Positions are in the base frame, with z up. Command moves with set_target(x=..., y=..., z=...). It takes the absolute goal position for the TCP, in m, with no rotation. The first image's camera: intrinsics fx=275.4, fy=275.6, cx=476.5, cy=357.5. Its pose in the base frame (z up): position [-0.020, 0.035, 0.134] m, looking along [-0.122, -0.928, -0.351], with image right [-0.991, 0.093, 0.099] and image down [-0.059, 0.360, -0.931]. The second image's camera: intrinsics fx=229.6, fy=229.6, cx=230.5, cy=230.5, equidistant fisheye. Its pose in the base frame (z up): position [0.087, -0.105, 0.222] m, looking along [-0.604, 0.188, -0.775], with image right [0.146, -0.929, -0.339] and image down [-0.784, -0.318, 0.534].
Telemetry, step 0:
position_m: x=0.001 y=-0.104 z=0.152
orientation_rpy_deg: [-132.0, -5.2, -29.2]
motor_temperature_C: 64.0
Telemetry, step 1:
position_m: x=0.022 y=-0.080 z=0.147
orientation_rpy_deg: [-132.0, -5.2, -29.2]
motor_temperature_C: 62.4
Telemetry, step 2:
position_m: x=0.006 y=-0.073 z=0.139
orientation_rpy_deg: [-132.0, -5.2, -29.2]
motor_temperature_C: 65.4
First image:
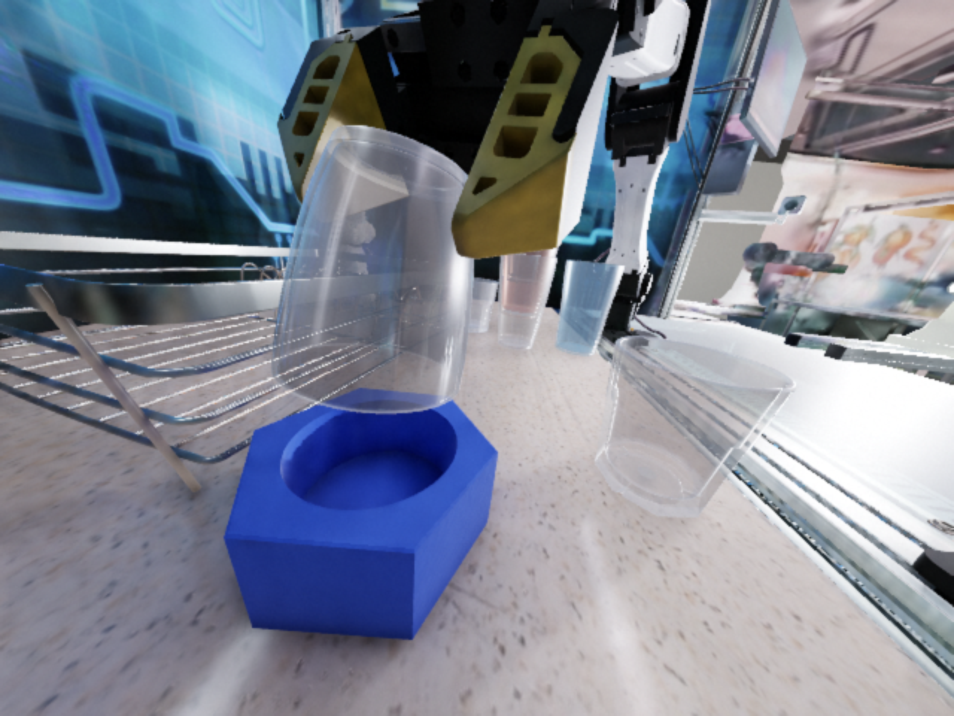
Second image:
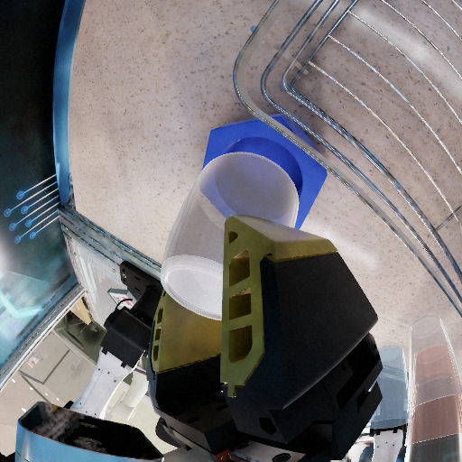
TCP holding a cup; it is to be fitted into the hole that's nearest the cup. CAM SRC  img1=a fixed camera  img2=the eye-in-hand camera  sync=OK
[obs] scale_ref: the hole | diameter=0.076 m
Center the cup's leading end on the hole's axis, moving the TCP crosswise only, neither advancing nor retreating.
set_target(x=0.006, y=-0.072, z=0.139)

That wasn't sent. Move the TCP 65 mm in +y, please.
set_target(x=0.006, y=-0.008, z=0.139)
